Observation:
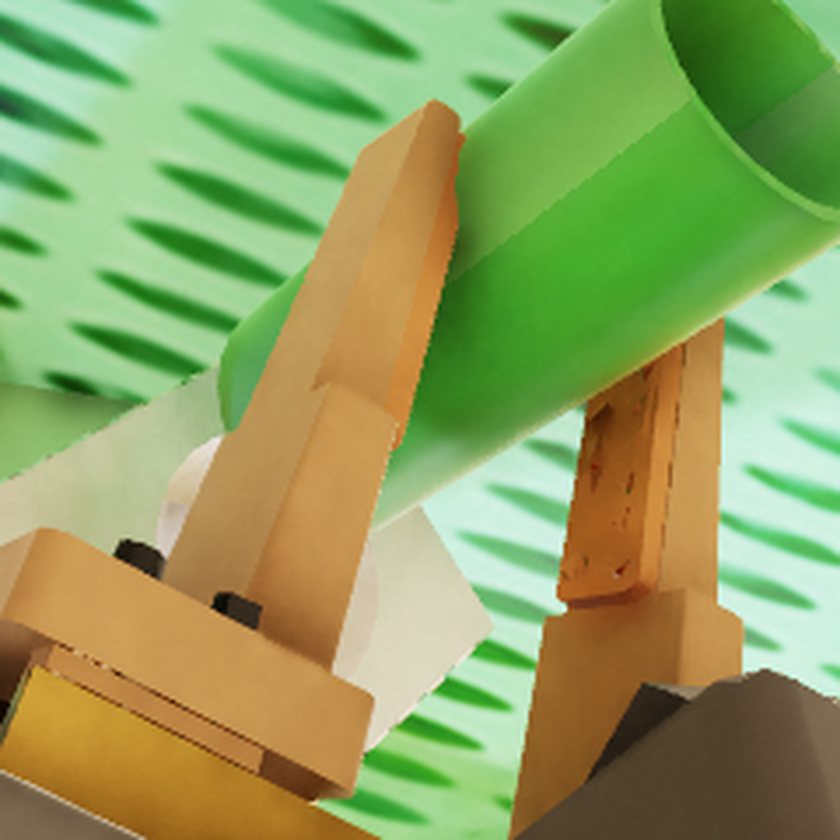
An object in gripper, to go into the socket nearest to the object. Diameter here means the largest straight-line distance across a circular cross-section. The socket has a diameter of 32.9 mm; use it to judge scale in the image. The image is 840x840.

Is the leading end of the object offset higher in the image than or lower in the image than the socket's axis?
higher
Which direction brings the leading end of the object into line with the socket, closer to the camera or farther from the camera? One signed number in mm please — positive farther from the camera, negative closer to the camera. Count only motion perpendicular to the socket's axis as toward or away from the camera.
-6.1
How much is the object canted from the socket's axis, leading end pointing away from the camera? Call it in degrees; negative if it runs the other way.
-1
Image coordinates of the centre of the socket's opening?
(271, 561)
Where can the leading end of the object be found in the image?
(321, 413)
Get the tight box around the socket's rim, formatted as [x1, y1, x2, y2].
[155, 431, 378, 706]
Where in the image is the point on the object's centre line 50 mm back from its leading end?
(587, 216)
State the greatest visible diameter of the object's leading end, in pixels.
252 px
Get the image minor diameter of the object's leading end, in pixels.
180 px
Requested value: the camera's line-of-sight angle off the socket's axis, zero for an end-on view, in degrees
37°
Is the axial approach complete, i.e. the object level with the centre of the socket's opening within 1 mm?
no
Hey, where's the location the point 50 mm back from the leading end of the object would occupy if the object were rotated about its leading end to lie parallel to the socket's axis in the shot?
(589, 225)
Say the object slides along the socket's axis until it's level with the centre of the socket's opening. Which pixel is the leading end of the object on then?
(257, 458)
